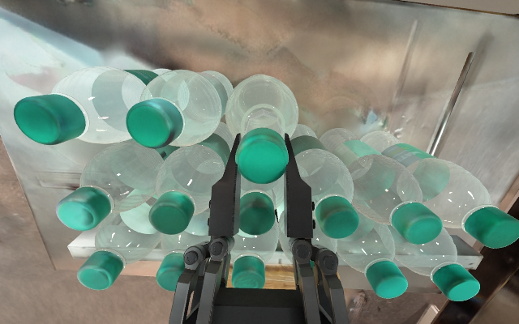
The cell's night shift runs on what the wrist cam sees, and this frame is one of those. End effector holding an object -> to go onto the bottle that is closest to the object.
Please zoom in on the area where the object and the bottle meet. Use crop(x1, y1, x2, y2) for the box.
crop(200, 90, 310, 200)
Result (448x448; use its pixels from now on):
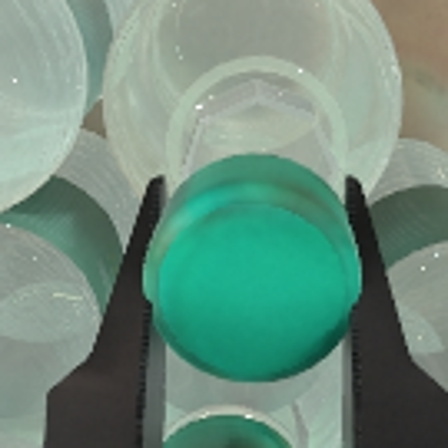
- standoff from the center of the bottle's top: 7 mm
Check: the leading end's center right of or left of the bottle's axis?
left
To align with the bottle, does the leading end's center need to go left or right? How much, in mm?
right, 2 mm
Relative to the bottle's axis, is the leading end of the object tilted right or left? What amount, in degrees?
right, 3°
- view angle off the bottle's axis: 15°
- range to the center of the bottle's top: 13.8 cm
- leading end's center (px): (255, 249)
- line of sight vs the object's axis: 20°
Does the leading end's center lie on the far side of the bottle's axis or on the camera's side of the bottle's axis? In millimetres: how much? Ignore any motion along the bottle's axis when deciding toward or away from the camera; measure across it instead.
far side, 10 mm
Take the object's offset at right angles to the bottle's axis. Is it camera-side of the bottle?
No.
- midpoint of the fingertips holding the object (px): (255, 177)
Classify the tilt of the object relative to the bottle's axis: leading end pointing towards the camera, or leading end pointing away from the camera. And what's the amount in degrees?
away, 1°
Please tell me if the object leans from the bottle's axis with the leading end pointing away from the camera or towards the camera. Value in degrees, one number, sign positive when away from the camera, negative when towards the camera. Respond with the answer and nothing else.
1
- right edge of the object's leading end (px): (354, 240)
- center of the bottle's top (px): (260, 174)
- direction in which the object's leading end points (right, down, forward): [0.04, -0.39, 0.92]
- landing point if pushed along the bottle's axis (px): (253, 234)
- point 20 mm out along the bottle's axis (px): (264, 212)
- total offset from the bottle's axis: 10 mm
